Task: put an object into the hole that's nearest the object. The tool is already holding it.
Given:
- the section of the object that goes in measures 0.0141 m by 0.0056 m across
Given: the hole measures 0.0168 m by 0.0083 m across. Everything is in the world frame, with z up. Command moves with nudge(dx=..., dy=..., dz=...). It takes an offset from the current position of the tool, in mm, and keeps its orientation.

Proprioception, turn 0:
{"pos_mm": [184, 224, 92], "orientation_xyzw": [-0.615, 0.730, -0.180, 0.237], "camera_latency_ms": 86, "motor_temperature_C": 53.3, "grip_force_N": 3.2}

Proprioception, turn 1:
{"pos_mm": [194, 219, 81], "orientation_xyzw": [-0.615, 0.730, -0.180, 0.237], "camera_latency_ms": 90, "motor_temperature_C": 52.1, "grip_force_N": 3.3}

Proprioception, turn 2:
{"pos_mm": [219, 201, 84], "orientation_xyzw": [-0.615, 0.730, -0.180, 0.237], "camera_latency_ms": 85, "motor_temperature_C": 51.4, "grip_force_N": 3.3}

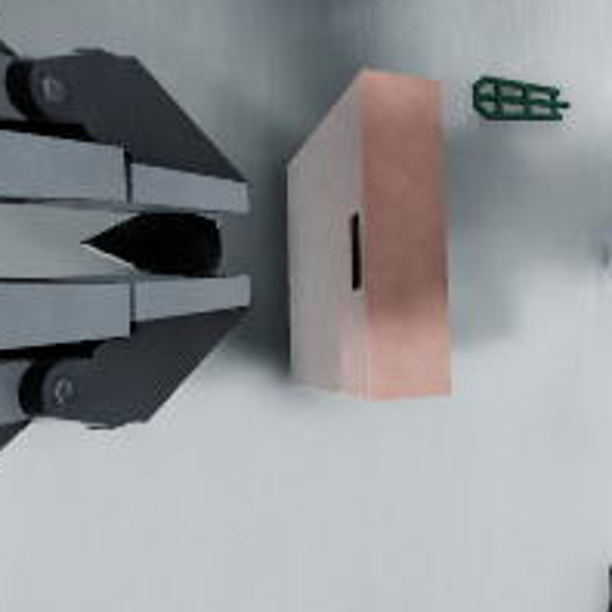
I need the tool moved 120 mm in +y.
nudge(dx=0, dy=120, dz=0)
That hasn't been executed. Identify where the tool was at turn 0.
[184, 224, 92]
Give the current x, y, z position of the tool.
[219, 201, 84]
